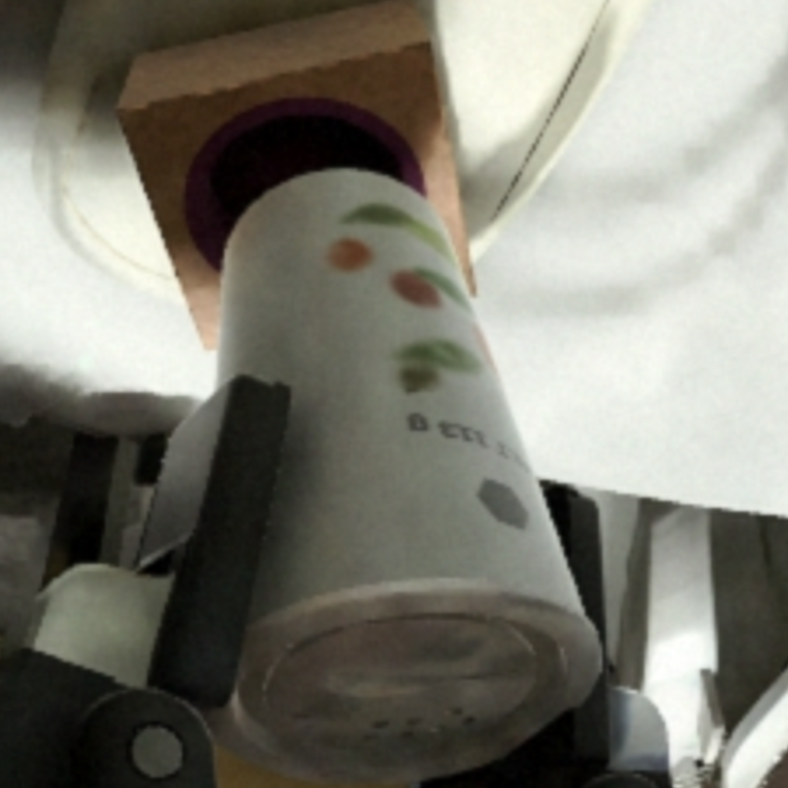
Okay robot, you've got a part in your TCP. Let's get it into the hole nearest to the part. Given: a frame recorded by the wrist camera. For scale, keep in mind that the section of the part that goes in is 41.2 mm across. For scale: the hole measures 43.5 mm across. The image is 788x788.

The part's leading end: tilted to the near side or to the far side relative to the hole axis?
far side

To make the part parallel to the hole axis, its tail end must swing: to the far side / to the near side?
far side

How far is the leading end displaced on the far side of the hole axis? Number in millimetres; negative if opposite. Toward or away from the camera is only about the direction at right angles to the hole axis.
-4.9

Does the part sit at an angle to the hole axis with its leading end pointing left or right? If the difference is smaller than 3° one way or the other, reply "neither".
neither
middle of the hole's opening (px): [305, 206]
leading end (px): [339, 271]
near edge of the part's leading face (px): [331, 168]
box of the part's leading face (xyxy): [223, 169, 452, 360]
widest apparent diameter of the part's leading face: 230 px
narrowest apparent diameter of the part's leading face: 191 px
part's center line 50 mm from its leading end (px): [367, 469]
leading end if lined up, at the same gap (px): [310, 294]
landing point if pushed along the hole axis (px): [329, 185]
